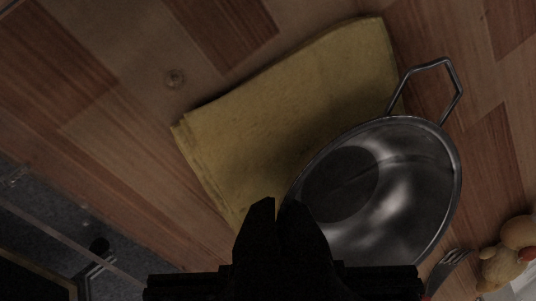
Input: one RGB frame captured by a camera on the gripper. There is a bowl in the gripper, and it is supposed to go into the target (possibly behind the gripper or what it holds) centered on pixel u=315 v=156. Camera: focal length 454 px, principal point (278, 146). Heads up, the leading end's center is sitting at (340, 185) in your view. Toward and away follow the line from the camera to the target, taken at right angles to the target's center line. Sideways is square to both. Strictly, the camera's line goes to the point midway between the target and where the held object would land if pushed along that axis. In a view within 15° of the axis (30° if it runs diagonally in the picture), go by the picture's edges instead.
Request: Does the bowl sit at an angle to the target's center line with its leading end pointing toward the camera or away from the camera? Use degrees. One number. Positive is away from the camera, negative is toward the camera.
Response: 5

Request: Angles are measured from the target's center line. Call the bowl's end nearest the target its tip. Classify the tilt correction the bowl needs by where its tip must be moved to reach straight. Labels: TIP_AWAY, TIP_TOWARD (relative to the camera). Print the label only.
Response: TIP_TOWARD

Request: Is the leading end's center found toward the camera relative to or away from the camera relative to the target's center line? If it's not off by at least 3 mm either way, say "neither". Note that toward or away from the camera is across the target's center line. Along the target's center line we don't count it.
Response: away

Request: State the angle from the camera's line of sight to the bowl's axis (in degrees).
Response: 44

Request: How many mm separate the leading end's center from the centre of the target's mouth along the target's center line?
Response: 5 mm

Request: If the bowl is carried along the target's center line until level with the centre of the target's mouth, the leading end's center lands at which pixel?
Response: (334, 179)

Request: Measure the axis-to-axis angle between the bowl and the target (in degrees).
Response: 6
